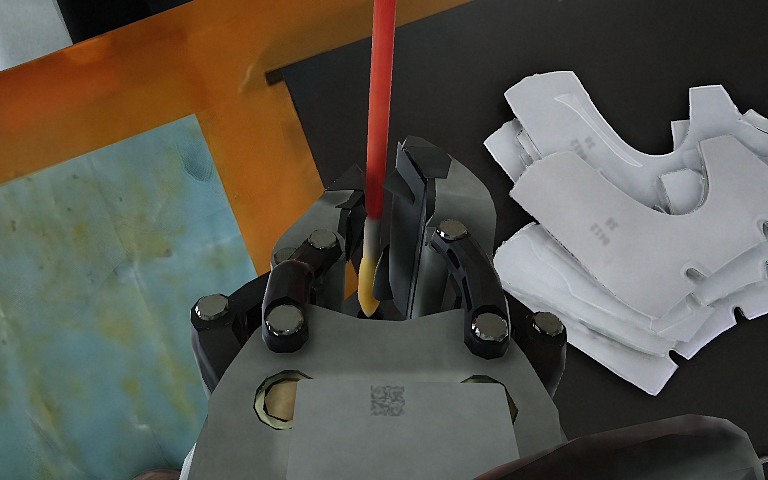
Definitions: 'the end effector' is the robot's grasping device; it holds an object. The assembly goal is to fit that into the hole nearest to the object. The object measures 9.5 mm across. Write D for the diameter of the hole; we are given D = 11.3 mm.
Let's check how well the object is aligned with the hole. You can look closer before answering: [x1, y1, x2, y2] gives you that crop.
[310, 260, 410, 360]
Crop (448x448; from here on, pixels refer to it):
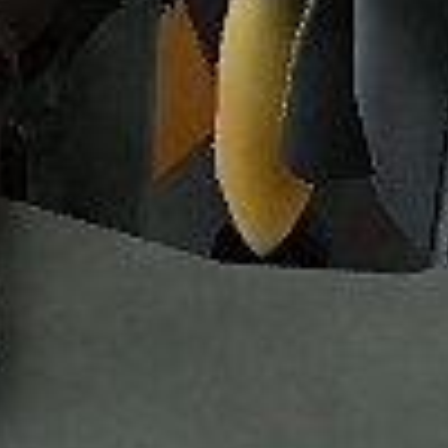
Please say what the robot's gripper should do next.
Tilt the object's tail end 11.8° left and 6.8° toward the camera, pivoting on its leading end. Shift the object 1.0 mm right and 1.4 mm away from the camera. Then slide it straight in.
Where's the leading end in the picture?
[262, 256]
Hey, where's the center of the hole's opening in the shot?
[271, 248]
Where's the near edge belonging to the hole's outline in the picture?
[282, 295]
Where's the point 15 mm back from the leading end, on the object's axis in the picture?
[269, 129]
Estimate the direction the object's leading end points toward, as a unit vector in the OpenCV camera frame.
[-0.06, 0.83, 0.55]
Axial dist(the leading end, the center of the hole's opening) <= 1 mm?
yes
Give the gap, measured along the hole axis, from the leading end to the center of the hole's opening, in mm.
0.8
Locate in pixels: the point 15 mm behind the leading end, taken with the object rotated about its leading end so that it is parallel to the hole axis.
[237, 148]
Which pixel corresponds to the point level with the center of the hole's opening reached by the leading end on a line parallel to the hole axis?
[263, 262]
